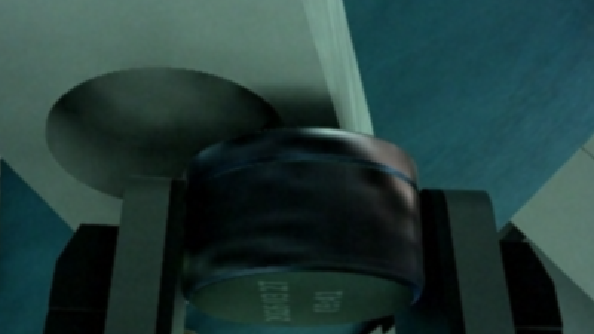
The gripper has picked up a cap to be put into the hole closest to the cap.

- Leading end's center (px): (298, 179)
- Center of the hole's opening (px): (167, 146)
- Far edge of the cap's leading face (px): (290, 219)
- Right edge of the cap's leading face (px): (414, 179)
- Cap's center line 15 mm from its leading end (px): (301, 297)
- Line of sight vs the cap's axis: 66.9 deg
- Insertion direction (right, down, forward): [0.01, -0.88, 0.48]
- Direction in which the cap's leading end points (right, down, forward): [0.01, -0.94, 0.34]
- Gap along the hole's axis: 4 mm
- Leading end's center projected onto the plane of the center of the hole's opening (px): (297, 153)
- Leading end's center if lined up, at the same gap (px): (166, 172)
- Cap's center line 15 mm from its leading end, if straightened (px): (302, 290)
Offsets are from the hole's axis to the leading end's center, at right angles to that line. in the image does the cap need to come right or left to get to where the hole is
left
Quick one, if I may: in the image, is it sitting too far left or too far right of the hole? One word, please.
right
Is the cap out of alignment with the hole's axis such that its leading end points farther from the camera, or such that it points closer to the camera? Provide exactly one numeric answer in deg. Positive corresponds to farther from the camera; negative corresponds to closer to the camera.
-8.9
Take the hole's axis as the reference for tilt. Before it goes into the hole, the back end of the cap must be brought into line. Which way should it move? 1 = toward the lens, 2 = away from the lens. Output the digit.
1
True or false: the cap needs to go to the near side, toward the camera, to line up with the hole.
True
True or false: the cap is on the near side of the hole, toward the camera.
False
